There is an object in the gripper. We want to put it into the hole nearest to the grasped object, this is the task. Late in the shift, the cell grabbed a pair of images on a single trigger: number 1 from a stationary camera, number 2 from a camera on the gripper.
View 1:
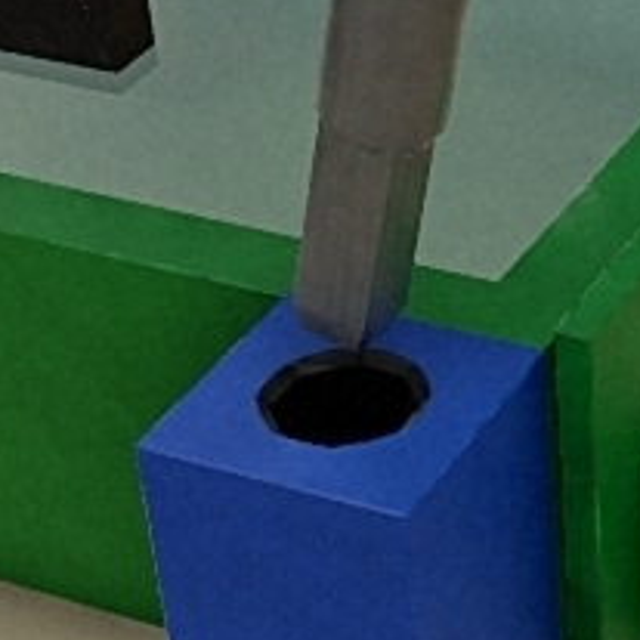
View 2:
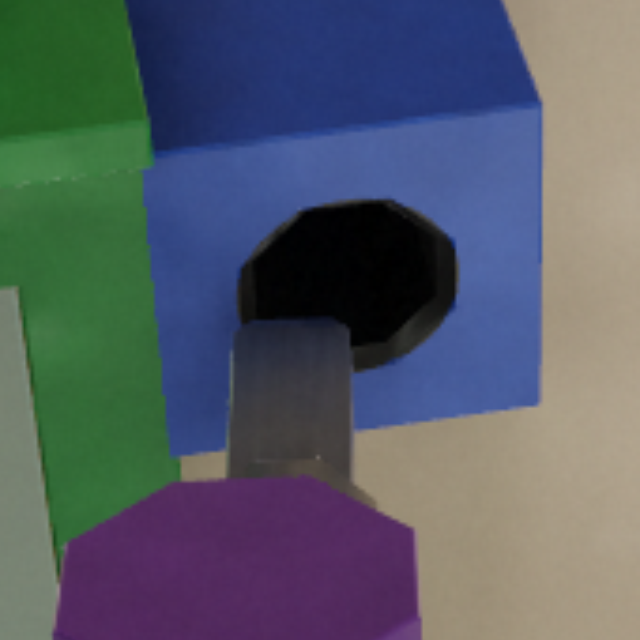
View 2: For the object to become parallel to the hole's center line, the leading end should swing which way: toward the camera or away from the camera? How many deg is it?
toward, 12°
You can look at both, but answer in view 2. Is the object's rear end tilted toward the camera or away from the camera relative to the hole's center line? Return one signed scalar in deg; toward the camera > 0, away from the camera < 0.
12
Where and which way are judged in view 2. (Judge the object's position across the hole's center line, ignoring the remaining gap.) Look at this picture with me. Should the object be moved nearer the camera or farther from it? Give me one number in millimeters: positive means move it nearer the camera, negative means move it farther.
+1 mm
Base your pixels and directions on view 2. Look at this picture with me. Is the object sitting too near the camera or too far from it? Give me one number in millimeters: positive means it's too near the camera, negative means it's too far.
-1 mm
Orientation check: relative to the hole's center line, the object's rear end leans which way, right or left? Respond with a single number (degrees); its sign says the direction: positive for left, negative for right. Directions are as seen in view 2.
7
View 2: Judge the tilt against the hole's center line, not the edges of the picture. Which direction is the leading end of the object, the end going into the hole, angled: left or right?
right
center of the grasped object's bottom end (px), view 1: (345, 330)
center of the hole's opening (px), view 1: (343, 395)
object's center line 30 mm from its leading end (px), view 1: (393, 28)
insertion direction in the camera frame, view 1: [0.06, 0.77, 0.63]
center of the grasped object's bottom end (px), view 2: (294, 355)
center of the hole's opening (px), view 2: (348, 288)
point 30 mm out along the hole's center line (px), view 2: (430, 591)
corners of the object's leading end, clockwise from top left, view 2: (240, 313), (342, 309), (346, 395), (247, 399)
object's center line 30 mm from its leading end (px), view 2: (290, 610)
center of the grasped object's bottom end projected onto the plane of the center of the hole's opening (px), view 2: (285, 319)
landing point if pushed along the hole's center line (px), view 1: (348, 365)
